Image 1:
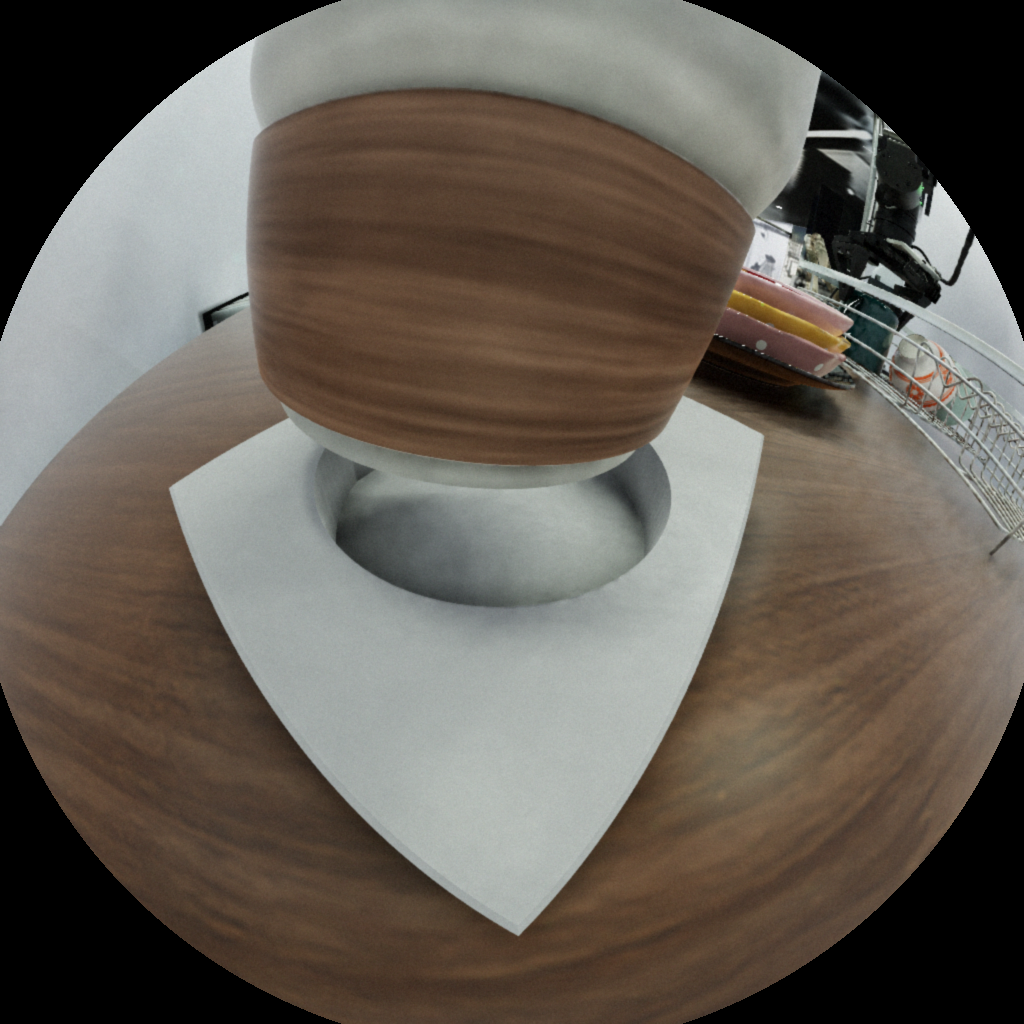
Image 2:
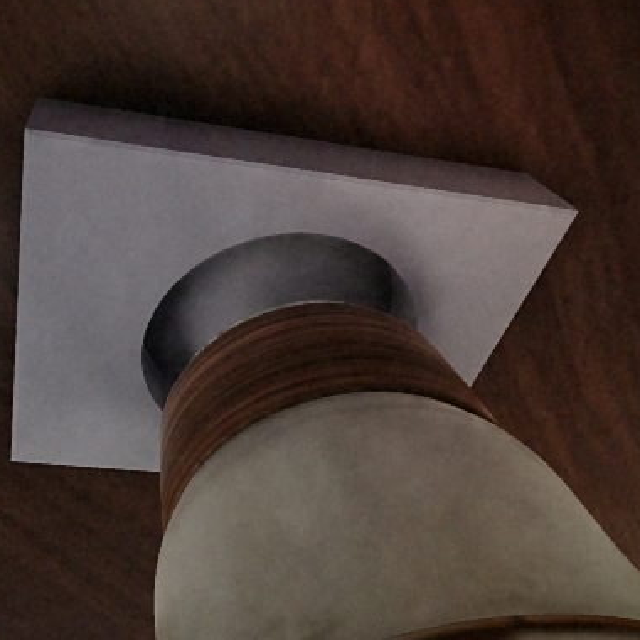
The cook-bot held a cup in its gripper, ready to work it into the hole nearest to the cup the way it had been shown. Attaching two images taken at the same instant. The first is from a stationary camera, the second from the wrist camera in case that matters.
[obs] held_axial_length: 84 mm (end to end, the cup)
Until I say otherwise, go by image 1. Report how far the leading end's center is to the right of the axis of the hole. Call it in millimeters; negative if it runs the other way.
-5.7

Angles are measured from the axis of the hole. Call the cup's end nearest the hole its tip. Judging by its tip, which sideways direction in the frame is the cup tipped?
Left

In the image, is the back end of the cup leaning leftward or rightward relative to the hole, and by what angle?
Rightward, 8°
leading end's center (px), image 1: (467, 366)
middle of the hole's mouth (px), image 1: (494, 449)
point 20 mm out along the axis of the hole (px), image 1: (500, 354)
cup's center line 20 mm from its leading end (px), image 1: (488, 256)
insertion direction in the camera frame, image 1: [-0.07, 0.72, 0.69]
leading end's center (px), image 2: (300, 417)
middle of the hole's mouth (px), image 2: (278, 354)
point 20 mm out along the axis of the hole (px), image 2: (296, 409)
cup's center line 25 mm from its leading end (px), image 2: (328, 491)
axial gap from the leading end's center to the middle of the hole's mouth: 17.3 mm
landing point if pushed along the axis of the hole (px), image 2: (284, 369)
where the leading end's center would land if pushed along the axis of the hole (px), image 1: (466, 446)

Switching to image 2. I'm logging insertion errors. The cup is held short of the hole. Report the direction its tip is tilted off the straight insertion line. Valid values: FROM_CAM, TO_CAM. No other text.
FROM_CAM

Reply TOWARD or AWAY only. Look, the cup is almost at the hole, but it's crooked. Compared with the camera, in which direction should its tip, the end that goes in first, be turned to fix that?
TOWARD
